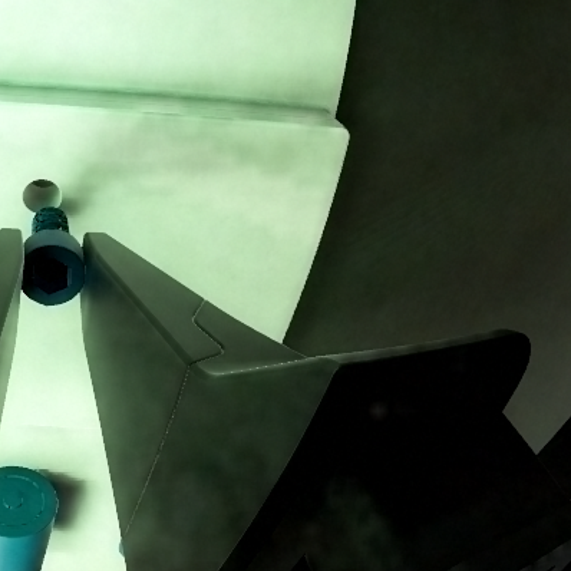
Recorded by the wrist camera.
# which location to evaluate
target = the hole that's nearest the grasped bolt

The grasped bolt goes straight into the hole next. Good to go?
Not yet. Tilt the grasped bolt's tail end 9° farther from the camera, pivoting on its leading end. Shift the grasped bolt 2.1 mm left and 4.4 mm closer to the camera. Then slide it straight in.
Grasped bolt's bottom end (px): (50, 222)
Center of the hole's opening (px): (42, 197)
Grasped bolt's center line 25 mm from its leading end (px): (50, 270)
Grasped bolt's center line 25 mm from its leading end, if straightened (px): (47, 287)
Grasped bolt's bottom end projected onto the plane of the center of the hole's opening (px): (50, 213)
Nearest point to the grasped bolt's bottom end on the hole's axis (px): (41, 205)
